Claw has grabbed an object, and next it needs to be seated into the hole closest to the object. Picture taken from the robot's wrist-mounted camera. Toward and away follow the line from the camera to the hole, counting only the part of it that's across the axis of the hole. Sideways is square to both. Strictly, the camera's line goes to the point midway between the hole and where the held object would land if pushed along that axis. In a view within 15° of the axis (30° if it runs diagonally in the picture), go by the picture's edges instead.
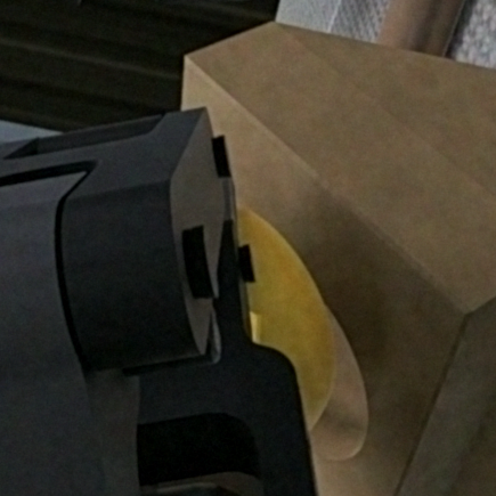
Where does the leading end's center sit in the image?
(270, 296)
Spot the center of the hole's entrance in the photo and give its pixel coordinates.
(282, 350)
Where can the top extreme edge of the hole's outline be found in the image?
(221, 246)
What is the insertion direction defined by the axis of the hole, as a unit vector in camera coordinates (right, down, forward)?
[0.79, -0.38, 0.49]
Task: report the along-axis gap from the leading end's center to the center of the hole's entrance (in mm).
8
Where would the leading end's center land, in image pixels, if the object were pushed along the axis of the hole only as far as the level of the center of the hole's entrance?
(306, 276)
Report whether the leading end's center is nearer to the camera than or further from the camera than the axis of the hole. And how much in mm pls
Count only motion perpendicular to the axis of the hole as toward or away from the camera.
23 mm nearer
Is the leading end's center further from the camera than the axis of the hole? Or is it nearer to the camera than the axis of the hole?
Nearer
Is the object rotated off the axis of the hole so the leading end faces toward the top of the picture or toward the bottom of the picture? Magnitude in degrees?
0.3° up
